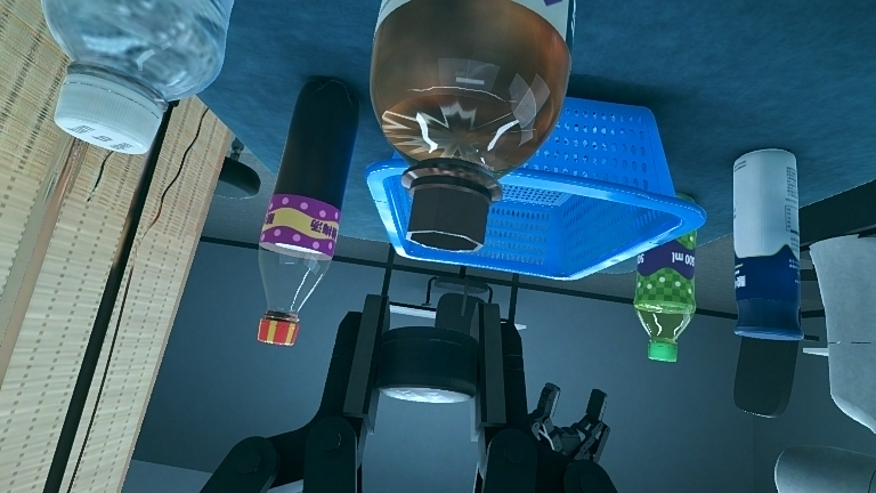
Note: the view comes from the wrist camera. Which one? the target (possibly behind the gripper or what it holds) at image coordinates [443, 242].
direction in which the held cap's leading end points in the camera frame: [0.07, -0.88, 0.47]
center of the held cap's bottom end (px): (429, 340)
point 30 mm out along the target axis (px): (428, 341)
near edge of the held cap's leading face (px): (430, 326)

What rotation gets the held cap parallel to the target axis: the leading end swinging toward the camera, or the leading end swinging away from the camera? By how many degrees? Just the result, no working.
toward, 15°

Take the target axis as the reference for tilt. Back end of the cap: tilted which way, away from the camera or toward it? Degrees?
Toward the camera, 15°
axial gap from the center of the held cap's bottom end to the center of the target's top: 29.6 mm

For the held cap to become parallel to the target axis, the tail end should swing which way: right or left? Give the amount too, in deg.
left, 4°

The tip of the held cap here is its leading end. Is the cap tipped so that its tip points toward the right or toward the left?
Its tip points toward the left.
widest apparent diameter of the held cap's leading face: 96 px
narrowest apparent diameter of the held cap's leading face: 26 px
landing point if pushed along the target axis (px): (443, 248)
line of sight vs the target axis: 77°
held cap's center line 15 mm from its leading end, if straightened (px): (422, 390)

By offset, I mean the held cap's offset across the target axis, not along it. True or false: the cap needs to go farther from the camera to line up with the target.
False
